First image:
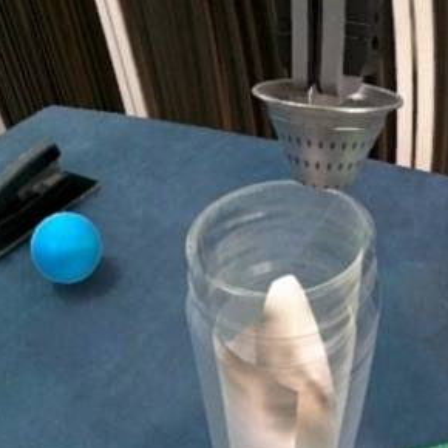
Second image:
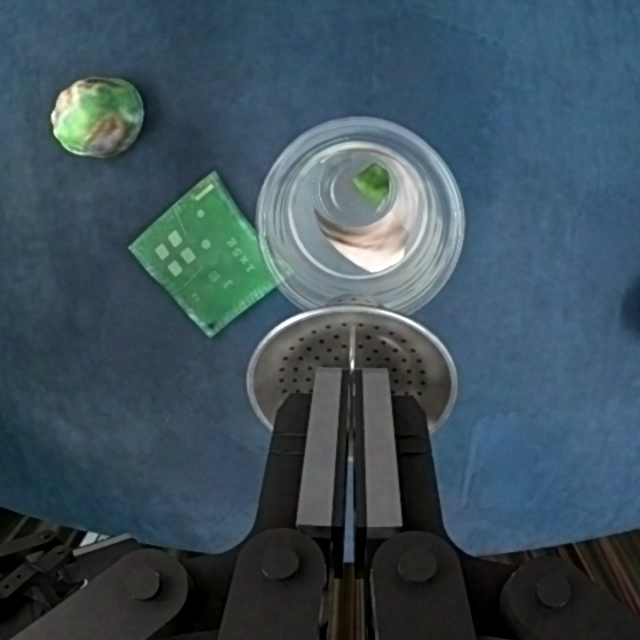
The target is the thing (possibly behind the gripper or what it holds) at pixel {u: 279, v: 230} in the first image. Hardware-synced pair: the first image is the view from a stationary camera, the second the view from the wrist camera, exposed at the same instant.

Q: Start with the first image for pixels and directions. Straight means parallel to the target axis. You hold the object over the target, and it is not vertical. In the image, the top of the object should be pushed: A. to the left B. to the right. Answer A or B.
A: A
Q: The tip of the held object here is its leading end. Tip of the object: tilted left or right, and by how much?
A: Left by 8°
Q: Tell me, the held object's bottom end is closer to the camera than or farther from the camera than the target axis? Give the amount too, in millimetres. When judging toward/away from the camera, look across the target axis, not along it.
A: farther, 22.0 mm
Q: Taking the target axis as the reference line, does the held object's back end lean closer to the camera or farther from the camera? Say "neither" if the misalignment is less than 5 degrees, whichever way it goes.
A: farther
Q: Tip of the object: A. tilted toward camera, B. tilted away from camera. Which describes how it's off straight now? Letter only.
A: A
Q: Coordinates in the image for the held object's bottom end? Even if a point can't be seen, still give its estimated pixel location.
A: (322, 177)
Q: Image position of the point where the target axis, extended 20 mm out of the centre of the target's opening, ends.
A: (274, 170)
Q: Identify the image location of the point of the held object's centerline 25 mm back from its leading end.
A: (327, 98)
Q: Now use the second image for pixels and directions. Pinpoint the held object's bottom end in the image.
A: (353, 325)
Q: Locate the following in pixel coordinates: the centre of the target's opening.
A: (360, 227)
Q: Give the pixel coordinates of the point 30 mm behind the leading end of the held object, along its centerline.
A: (351, 405)
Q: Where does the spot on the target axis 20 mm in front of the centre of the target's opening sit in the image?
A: (362, 239)
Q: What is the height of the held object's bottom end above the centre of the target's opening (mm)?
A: 3.0 mm
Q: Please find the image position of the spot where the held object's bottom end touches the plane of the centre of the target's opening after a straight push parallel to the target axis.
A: (353, 321)
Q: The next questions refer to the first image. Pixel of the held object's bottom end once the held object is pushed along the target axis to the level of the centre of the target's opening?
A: (322, 185)
